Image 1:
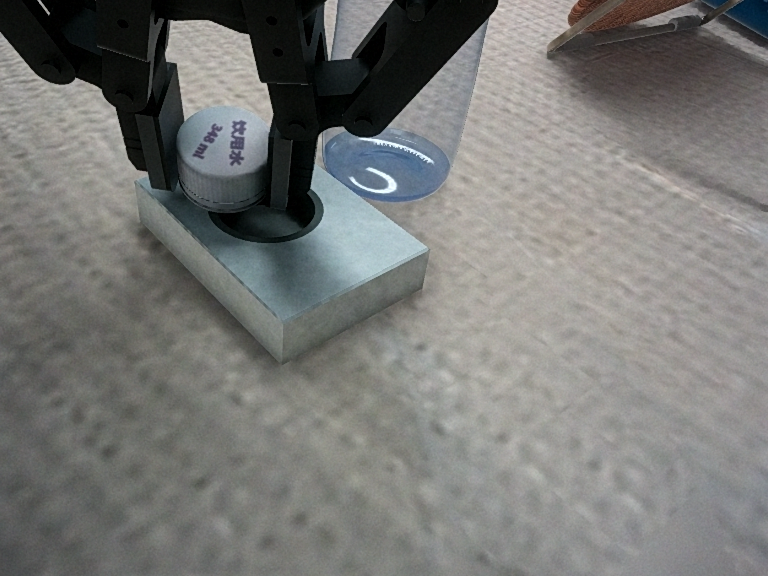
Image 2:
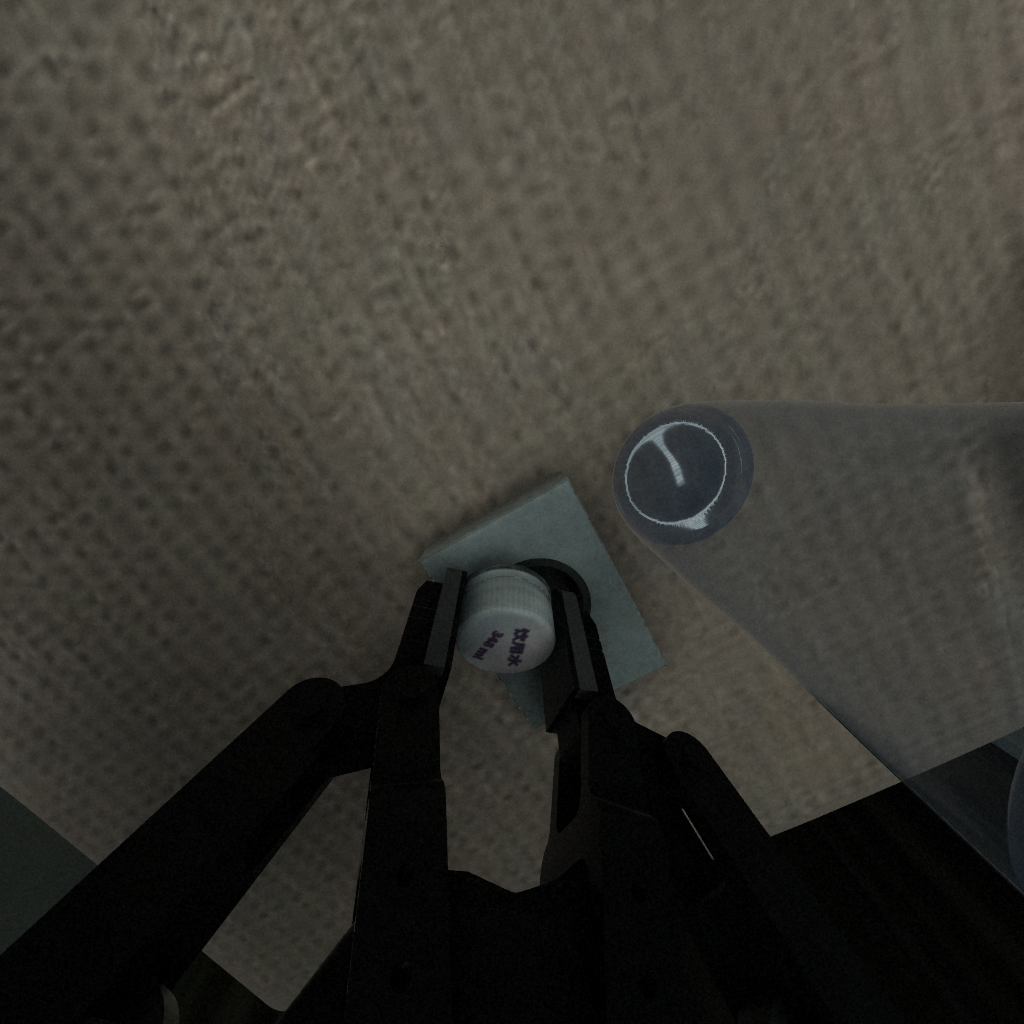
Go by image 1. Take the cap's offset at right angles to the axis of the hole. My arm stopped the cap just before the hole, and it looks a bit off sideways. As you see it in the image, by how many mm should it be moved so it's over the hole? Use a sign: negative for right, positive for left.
-13.1 mm
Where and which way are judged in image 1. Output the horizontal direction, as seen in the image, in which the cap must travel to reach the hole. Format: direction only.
right
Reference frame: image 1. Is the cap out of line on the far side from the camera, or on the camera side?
On the far side from the camera, 7.2 mm.
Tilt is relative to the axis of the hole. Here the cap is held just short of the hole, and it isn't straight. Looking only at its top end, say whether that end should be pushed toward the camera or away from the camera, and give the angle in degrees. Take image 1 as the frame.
Away from the camera, 18.6°
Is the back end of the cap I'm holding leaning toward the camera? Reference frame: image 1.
Yes.
